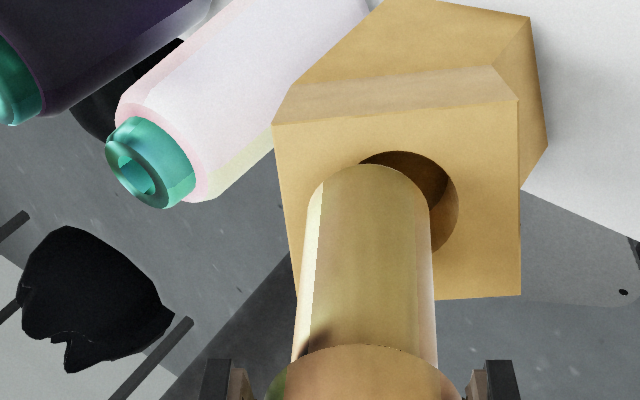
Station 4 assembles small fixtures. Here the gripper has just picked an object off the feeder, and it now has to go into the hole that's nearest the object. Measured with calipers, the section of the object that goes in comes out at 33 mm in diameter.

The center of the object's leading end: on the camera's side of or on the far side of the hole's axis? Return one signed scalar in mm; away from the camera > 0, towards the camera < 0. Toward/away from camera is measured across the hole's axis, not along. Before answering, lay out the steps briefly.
Leading end at (368, 213), hole at (396, 209)
Gap along the axis ≈ 3.3 mm
Pushed straight in, it lands at (368, 208)
Its miss has a component of 1.5 px towards the camera
Scale that way ≈ 3.29 px/mm
Offset = 1.5 / 3.29 = 0.5 mm
Answer: -0.5
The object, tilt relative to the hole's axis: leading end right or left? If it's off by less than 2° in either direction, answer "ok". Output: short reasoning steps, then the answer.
Leading end at (368, 213)
50 mm back along its center line: (364, 341)
If it were straight, that would be at (365, 309)
The difference has a component of 1.3 px left
At about 4.78 px/mm, that's 1.3 / 4.78 = 0.3 mm
Its rear end leans asin(0.3 / 50) = 0° that way
Answer: ok
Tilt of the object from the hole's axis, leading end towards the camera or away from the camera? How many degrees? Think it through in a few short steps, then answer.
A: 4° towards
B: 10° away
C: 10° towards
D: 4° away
If it were straight, the object would be seen about 23° from end-on
It's seen about 33° from end-on
Its rear end leans 33 - 23 = 10° away from the camera, so its leading end points towards the camera
Answer: C
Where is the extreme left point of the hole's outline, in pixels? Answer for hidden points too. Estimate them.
(334, 210)
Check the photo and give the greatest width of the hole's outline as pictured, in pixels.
124
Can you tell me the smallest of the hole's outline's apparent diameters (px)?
113
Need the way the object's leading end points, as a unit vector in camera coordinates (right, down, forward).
[0.07, -0.53, 0.85]
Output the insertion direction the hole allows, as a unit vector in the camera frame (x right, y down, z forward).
[0.08, -0.38, 0.92]
